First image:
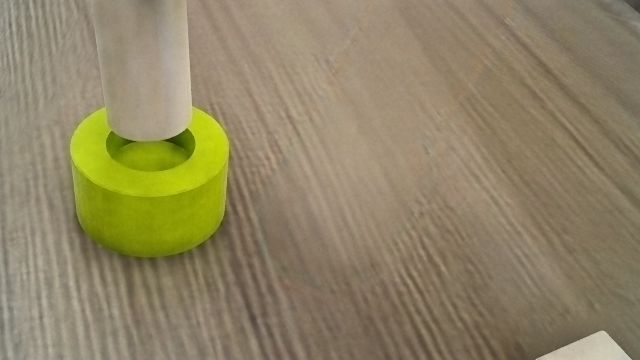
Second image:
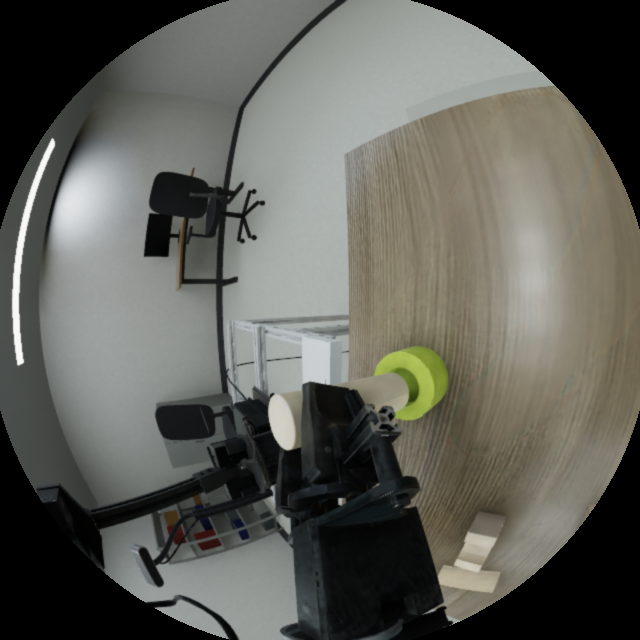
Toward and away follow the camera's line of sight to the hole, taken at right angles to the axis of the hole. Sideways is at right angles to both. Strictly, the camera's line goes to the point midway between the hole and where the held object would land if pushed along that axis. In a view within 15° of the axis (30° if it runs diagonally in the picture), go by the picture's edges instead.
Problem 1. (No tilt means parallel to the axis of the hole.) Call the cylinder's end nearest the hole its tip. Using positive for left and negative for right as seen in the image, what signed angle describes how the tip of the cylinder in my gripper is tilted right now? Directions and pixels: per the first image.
-4°
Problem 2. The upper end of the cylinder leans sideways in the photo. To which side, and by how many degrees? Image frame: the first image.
Left, 4°
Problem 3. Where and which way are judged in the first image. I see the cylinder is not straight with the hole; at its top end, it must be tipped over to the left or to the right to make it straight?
It must be tipped to the right.
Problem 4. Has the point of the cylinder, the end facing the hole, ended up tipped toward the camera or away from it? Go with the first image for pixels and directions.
Toward the camera
